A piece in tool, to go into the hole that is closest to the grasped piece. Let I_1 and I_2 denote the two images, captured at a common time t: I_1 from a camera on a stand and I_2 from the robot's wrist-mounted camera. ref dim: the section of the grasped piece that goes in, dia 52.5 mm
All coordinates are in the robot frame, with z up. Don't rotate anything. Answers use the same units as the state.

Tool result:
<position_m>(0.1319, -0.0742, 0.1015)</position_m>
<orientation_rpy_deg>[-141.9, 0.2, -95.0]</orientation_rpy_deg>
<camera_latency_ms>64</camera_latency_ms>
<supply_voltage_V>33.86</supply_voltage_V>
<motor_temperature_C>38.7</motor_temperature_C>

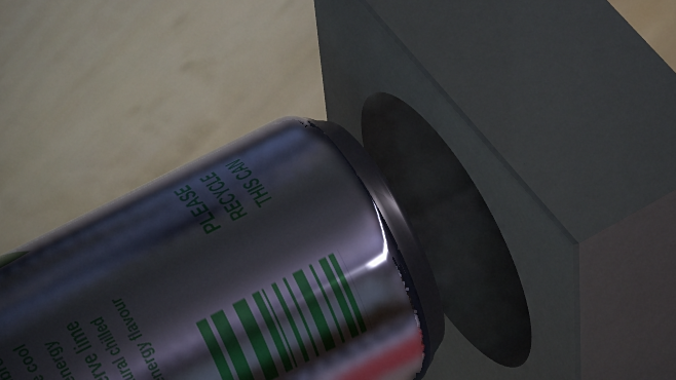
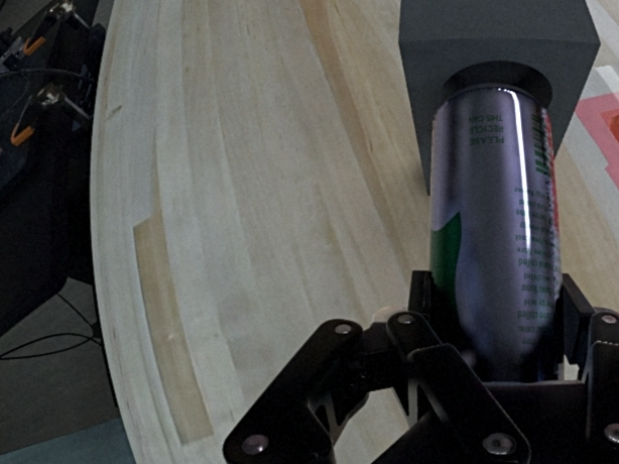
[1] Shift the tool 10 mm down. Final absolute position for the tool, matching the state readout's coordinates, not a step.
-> (0.1319, -0.0742, 0.0915)
